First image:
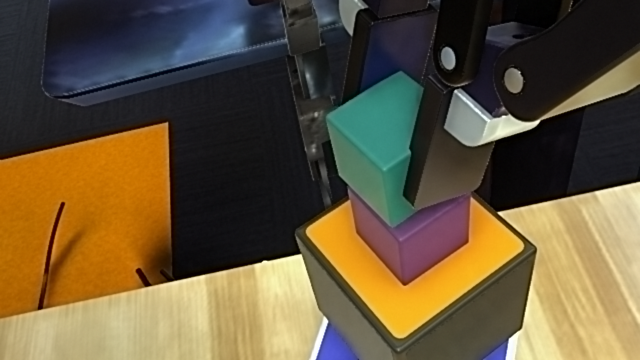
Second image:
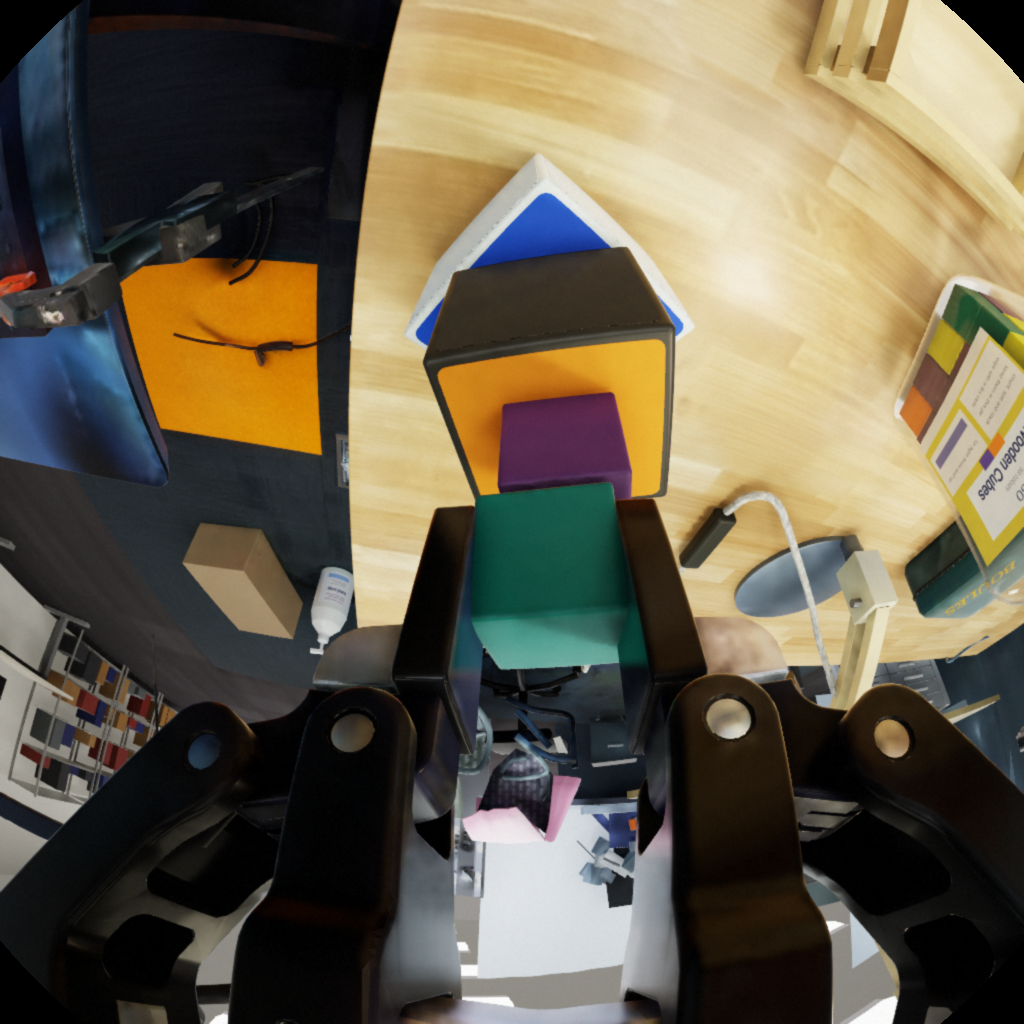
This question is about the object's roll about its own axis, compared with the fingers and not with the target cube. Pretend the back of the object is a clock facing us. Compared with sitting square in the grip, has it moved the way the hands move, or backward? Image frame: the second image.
It has moved backward, 5.8°.

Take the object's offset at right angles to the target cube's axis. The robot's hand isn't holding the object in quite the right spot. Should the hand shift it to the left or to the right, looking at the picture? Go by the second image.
It should shift it to the right.

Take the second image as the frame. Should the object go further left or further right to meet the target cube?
right

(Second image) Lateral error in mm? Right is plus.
-3.8 mm
